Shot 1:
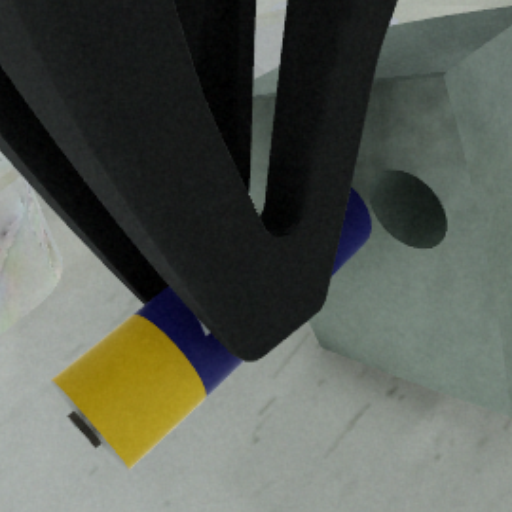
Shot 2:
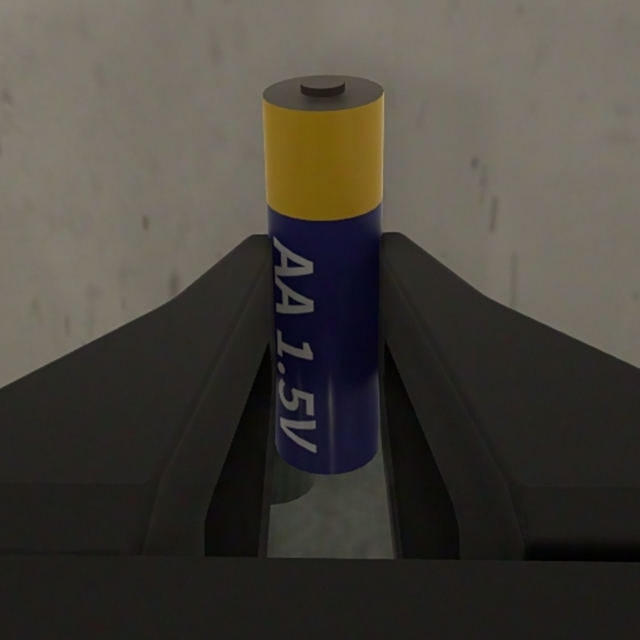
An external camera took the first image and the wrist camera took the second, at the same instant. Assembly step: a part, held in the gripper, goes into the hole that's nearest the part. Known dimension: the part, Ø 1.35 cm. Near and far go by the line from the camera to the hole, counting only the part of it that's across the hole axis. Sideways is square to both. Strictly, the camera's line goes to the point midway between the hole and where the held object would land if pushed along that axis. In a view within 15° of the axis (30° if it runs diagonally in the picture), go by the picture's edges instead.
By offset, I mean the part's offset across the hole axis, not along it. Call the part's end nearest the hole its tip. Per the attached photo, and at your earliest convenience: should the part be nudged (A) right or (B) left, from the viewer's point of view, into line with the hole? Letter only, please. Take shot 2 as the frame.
B

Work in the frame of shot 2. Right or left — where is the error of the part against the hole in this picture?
Right

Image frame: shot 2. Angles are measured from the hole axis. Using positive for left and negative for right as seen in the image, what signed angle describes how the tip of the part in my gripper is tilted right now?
-5°

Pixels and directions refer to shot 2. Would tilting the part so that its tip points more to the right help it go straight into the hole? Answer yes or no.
no

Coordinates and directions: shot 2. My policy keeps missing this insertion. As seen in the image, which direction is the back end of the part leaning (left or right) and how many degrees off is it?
Left, 5 degrees

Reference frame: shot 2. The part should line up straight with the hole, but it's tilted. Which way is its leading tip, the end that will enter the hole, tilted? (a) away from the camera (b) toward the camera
a

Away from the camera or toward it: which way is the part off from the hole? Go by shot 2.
toward

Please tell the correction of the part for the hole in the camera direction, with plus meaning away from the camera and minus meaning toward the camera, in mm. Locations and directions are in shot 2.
+2.3 mm
